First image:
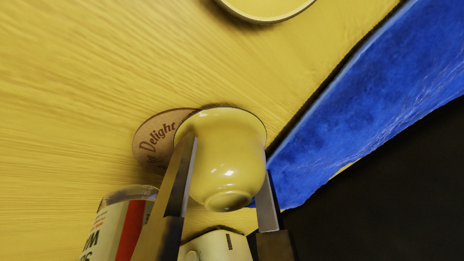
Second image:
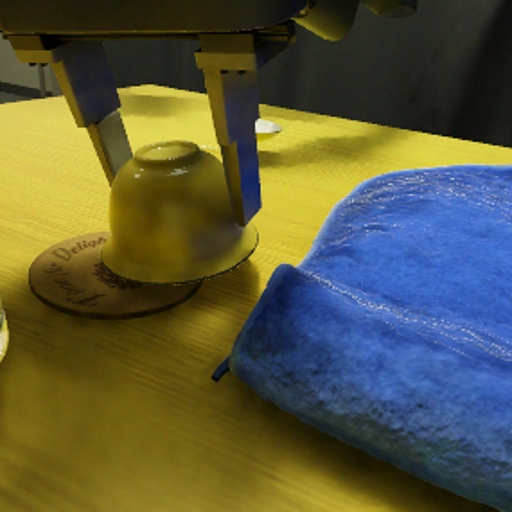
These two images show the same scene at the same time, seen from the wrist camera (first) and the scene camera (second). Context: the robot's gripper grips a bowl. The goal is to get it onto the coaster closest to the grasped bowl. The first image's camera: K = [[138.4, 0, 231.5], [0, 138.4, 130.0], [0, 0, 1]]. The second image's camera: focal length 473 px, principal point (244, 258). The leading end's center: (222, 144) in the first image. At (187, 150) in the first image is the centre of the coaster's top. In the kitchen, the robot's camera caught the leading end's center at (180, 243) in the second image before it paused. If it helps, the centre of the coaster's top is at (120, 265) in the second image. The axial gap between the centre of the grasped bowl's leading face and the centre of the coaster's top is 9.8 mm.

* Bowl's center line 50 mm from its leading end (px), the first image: (227, 195)
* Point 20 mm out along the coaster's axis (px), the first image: (189, 165)
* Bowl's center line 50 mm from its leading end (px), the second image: (168, 160)
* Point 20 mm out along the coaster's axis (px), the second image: (119, 232)
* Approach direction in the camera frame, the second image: [-0.09, 0.88, 0.46]
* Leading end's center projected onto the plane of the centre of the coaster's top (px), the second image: (180, 258)
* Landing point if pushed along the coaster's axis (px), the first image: (219, 138)

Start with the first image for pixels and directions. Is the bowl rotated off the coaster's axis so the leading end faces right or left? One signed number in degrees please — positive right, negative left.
9.1

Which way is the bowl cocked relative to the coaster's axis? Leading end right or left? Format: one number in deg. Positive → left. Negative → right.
-9.1

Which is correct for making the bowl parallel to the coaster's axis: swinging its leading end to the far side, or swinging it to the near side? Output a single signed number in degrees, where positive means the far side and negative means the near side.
1.2

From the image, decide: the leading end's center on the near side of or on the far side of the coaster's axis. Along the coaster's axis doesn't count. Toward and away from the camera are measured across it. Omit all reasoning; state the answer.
Near side

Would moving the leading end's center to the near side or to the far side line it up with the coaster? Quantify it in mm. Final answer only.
Far side, 6.5 mm

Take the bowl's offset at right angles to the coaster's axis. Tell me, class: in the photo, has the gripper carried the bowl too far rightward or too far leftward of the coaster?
It has carried it too far rightward.

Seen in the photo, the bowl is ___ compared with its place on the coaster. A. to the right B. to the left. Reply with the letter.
A
